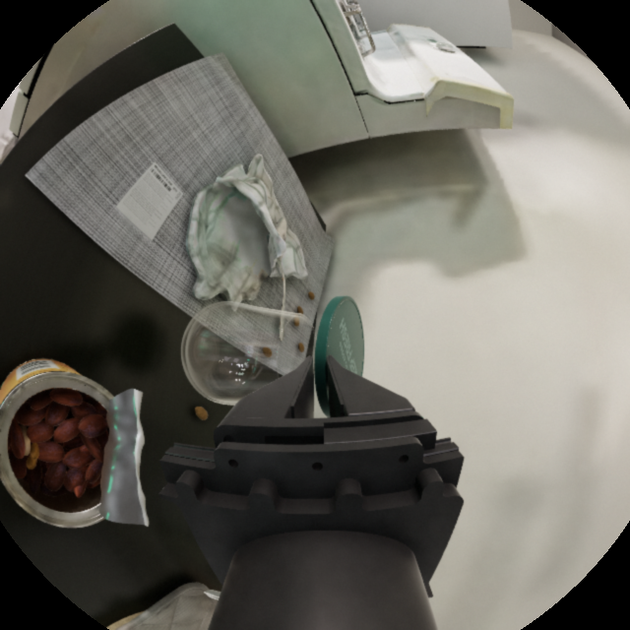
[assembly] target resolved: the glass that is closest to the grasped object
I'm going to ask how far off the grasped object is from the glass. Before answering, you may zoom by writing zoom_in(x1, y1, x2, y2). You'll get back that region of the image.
zoom_in(240, 270, 410, 440)
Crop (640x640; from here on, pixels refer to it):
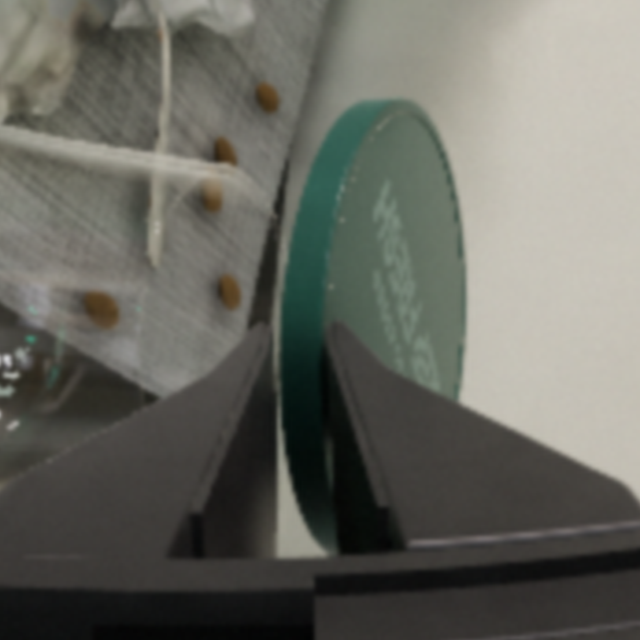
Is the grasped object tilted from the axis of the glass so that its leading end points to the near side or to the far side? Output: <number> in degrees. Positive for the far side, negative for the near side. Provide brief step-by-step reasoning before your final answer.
If it were straight, the grasped object would be seen about 72° from end-on
It's seen about 71° from end-on
Its rear end leans 72 - 71 = 1° to the near side, so its leading end points to the far side
Answer: 1
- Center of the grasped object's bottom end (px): (375, 331)
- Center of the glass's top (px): (228, 337)
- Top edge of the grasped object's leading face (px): (386, 105)
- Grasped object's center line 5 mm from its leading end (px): (400, 332)
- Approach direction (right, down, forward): [-0.91, 0.02, 0.41]
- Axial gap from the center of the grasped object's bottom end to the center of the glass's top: 31.4 mm
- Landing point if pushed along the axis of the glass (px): (228, 324)
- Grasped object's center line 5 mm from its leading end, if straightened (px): (400, 332)
